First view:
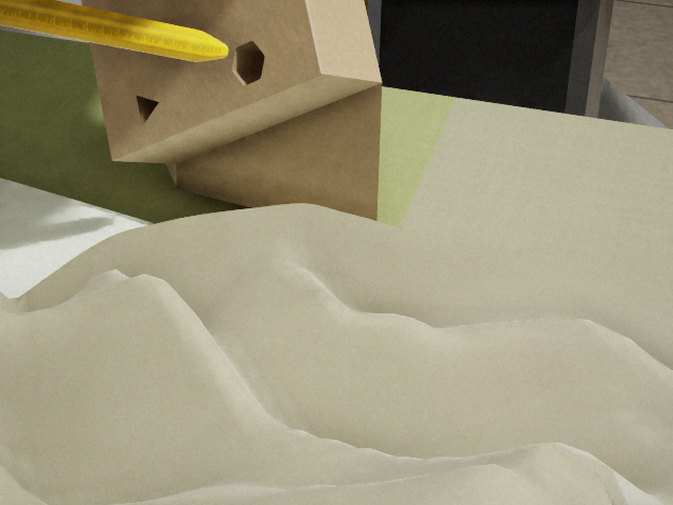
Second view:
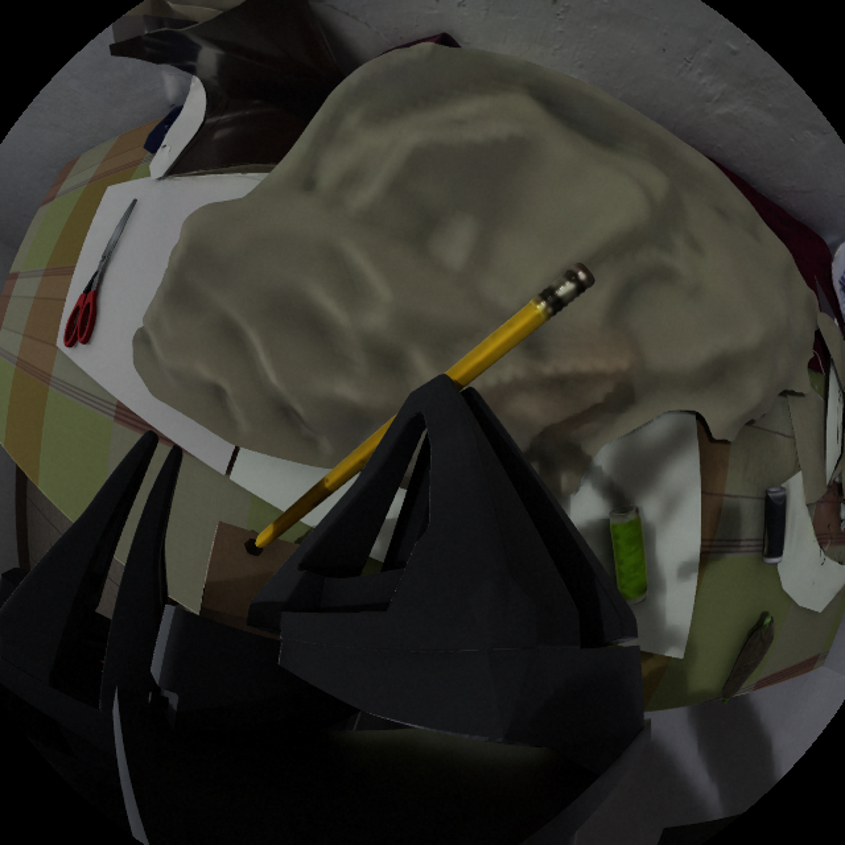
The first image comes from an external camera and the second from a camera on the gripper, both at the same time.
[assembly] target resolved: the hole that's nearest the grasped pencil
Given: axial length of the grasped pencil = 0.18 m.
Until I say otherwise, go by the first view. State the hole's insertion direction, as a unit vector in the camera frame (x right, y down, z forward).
[0.59, -0.02, 0.81]
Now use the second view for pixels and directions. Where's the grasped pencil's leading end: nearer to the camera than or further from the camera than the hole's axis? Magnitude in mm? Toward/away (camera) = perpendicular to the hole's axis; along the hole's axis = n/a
2 mm nearer
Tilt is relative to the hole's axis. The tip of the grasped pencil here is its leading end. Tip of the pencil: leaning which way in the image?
Left
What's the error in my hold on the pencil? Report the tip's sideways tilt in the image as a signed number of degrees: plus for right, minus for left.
-13°
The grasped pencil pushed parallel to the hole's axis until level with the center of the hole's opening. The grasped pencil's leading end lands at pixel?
(255, 551)
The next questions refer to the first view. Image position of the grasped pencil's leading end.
(225, 51)
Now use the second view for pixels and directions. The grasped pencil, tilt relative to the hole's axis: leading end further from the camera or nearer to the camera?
further
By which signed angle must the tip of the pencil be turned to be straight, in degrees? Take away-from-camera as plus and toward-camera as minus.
-5°
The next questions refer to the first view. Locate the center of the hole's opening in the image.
(248, 63)
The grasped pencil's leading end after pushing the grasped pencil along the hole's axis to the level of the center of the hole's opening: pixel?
(243, 54)
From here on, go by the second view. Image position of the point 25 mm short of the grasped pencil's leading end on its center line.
(279, 526)
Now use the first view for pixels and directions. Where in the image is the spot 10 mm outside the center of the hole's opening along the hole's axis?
(222, 59)
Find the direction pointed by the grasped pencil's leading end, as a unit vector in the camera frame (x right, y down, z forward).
[0.76, 0.06, 0.65]
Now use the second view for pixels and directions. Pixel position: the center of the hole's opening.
(254, 547)
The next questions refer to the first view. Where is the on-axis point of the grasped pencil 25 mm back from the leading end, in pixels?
(140, 34)
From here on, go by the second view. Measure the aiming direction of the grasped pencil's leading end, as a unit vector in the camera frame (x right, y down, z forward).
[-0.72, 0.58, 0.40]
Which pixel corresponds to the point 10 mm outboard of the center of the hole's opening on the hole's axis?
(258, 536)
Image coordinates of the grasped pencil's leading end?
(258, 544)
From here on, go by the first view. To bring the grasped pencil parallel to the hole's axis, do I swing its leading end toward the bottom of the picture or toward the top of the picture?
up
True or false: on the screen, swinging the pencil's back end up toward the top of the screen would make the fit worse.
True
